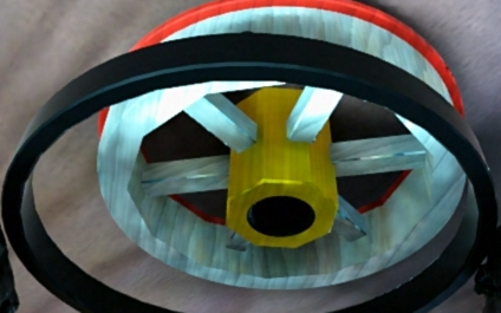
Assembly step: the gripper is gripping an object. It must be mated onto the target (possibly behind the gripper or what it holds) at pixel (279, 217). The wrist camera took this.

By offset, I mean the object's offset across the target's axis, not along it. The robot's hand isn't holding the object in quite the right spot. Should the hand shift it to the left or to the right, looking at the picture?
It should shift it to the right.

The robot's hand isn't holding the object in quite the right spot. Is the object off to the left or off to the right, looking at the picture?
It's off to the left.

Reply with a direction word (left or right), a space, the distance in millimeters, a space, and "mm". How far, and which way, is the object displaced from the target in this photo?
left 4.9 mm

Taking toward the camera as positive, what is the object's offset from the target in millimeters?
6.6 mm

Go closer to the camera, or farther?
Farther.
